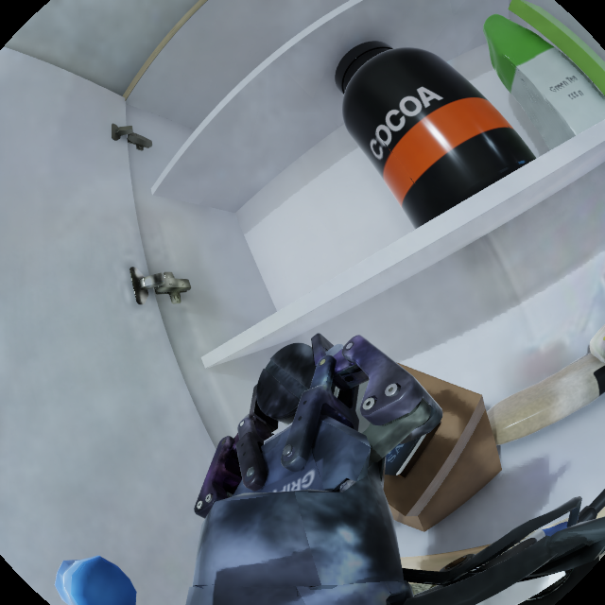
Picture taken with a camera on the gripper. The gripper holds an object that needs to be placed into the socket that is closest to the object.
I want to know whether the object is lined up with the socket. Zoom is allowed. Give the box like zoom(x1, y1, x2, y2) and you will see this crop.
zoom(260, 300, 480, 520)
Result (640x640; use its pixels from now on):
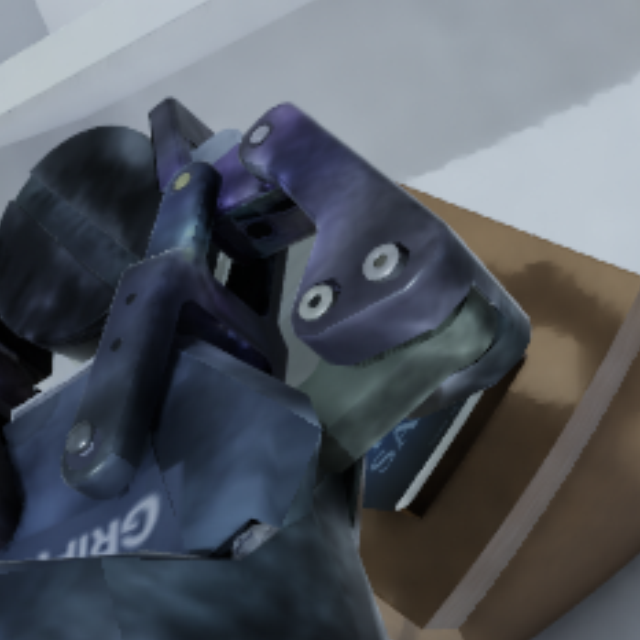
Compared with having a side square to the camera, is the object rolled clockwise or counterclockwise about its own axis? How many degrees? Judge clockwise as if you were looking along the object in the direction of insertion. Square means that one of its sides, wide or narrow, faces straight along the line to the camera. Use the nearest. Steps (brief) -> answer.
Across its leading end, its midline runs from (332, 464) to (435, 305)
Square to the camera, that would run from (338, 468) to (428, 302)
So it's rolled about 5° clockwise
Answer: Clockwise, 5 deg
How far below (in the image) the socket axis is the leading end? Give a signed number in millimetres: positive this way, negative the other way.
-2.5
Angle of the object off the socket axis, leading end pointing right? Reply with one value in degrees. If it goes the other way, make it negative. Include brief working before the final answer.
Leading end at (385, 386)
50 mm back along its center line: (324, 356)
If it were straight, that would be at (331, 346)
The difference has a component of 8.6 px left
At about 2.88 px/mm, that's 8.6 / 2.88 = 3.0 mm
Its back end leans asin(3.0 / 50) = 3° that way, so its leading end points right
Answer: 3
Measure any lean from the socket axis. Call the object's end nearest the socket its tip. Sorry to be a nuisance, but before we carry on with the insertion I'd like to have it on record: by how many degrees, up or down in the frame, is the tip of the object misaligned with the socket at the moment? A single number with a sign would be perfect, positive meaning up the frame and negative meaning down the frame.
+3°
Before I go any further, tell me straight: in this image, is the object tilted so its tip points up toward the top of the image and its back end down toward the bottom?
Yes
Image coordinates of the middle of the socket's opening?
(399, 393)
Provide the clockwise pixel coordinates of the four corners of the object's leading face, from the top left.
(366, 269), (512, 344), (402, 515), (269, 417)
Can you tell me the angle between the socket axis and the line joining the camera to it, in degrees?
26 deg
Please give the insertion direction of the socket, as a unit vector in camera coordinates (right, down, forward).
[0.60, 0.62, 0.50]
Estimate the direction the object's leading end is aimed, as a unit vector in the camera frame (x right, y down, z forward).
[0.65, 0.56, 0.52]
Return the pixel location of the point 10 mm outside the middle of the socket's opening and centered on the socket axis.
(390, 386)
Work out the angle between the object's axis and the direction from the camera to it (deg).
27 deg
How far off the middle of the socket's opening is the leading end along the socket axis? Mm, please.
5.8 mm
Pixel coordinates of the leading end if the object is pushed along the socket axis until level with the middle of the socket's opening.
(390, 390)
